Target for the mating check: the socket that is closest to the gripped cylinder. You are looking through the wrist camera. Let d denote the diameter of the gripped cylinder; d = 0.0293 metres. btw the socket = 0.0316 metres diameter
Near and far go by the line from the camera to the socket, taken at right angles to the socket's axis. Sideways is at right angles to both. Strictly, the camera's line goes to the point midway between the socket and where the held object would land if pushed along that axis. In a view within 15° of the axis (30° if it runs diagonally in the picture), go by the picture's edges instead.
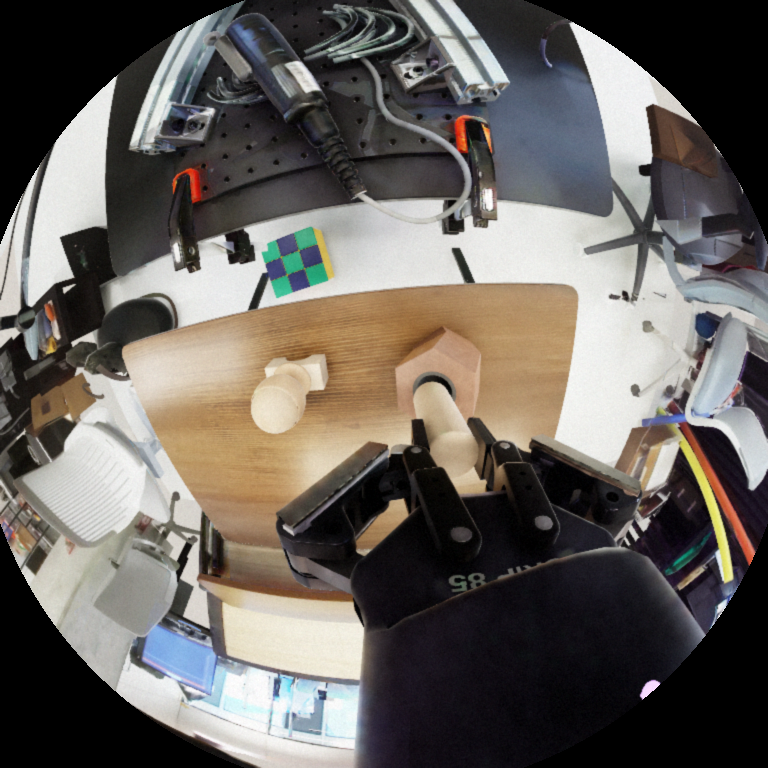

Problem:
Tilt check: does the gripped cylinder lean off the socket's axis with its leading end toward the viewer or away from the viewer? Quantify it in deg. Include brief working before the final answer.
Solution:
Leading end at (431, 398)
50 mm back along its center line: (440, 424)
If it were straight, that would be at (412, 431)
The difference has a component of 16.7 px toward the viewer
At about 1.24 px/mm, that's 16.7 / 1.24 = 13.5 mm
Its tail end leans asin(13.5 / 50) = 16° that way, so its leading end points away from the viewer
=> 16° away
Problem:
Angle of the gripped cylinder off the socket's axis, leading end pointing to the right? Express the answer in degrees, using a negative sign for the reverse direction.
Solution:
-16
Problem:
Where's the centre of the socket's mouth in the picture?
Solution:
(434, 392)
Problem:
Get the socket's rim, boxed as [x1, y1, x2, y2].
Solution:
[416, 375, 452, 409]
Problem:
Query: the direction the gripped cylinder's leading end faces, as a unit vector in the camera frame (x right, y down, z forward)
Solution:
[0.03, -0.29, 0.96]
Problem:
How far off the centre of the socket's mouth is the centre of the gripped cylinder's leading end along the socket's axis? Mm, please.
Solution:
10.6 mm
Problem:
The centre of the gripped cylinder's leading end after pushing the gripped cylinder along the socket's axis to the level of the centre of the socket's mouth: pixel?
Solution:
(434, 393)
